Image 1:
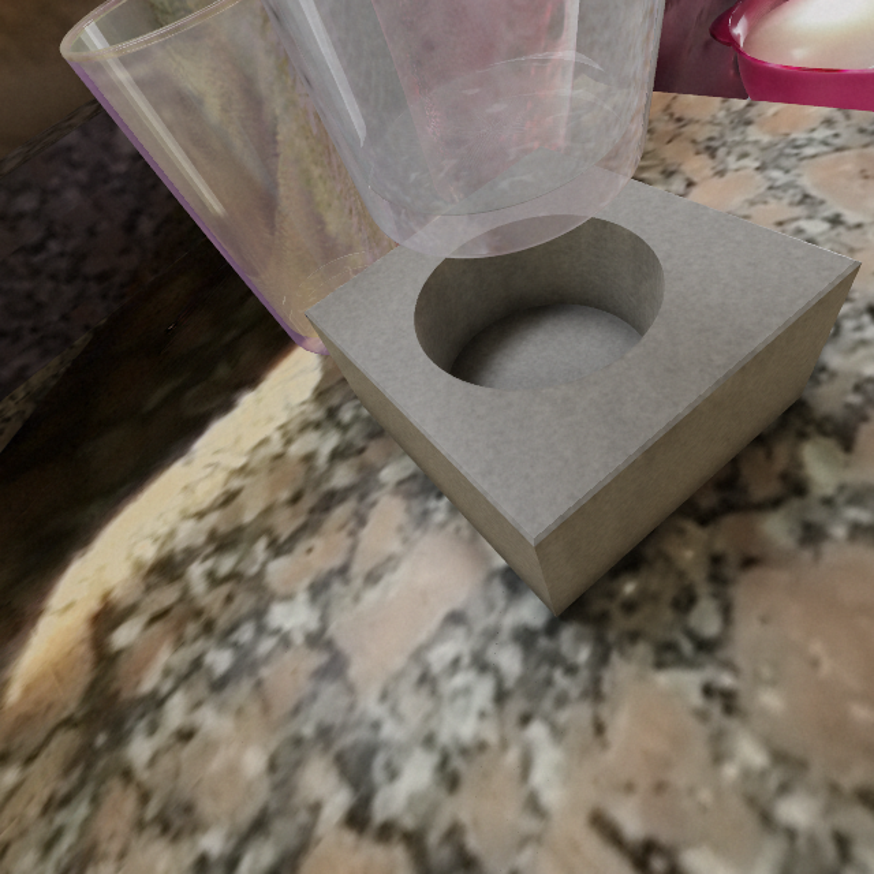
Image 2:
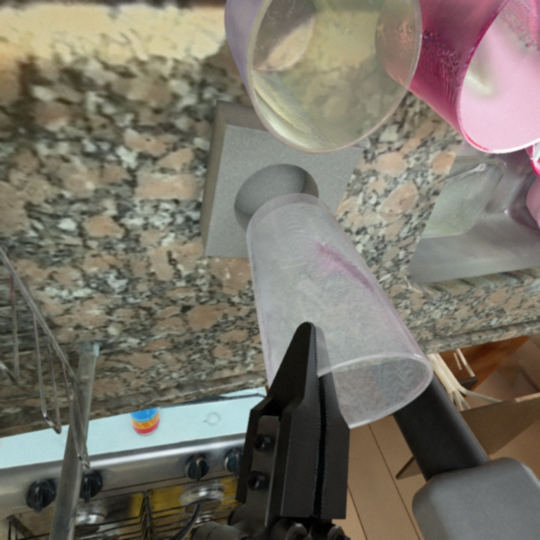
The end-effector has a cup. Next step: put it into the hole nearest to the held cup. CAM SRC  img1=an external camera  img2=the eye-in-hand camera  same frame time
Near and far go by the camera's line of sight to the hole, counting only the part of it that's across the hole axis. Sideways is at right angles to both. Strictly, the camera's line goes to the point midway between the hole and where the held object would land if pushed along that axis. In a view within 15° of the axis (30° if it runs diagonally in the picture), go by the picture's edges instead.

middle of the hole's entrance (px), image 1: [531, 292]
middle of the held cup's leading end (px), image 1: [498, 168]
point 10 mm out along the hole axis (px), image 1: [525, 259]
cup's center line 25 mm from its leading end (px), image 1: [474, 27]
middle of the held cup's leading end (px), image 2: [289, 229]
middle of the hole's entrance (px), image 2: [277, 205]
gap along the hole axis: 32.6 mm
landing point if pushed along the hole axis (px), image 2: [276, 202]
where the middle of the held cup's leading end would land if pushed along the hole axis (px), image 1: [521, 291]

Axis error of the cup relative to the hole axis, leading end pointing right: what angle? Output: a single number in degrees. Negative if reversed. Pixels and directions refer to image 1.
0

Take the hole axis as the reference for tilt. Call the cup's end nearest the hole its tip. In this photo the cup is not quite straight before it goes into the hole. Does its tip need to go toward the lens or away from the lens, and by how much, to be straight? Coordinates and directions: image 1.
Toward the lens, 3°

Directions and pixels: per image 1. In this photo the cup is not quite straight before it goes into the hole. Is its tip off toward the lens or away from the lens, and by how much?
Away from the lens, 3°

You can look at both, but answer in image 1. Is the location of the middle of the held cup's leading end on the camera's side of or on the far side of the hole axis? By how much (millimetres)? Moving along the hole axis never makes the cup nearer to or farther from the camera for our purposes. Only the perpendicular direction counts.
far side, 1.1 mm

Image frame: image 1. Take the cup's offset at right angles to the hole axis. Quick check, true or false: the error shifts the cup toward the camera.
False

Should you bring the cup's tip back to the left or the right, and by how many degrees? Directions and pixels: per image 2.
The left, 3°

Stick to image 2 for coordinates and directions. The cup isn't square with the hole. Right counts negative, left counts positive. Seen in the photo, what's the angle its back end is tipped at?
3°
